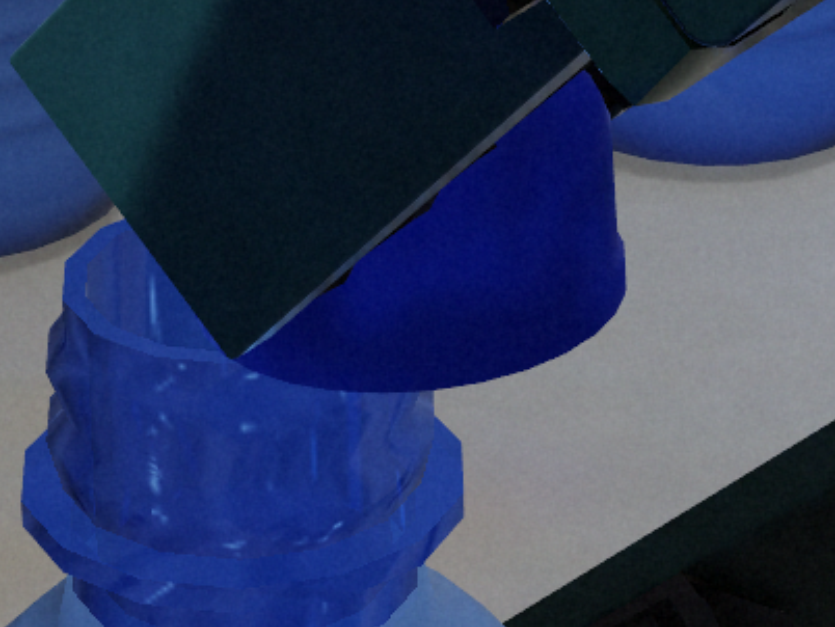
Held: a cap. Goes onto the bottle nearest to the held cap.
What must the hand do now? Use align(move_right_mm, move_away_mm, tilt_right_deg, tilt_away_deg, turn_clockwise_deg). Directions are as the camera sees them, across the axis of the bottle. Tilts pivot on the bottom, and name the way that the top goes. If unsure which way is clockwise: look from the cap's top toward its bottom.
align(-11.9, 8.0, 3, -2, 0)

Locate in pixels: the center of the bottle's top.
[236, 276]

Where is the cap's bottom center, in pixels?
[410, 292]

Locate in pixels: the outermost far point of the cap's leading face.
[406, 198]

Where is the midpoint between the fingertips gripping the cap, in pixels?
[340, 74]

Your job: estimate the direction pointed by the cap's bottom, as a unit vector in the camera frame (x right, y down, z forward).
[0.08, 0.88, 0.46]

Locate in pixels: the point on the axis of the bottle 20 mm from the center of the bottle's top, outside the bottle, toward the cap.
[227, 15]

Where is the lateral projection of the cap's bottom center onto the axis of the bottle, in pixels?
[234, 240]

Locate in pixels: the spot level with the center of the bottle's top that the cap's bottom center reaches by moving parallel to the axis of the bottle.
[411, 329]
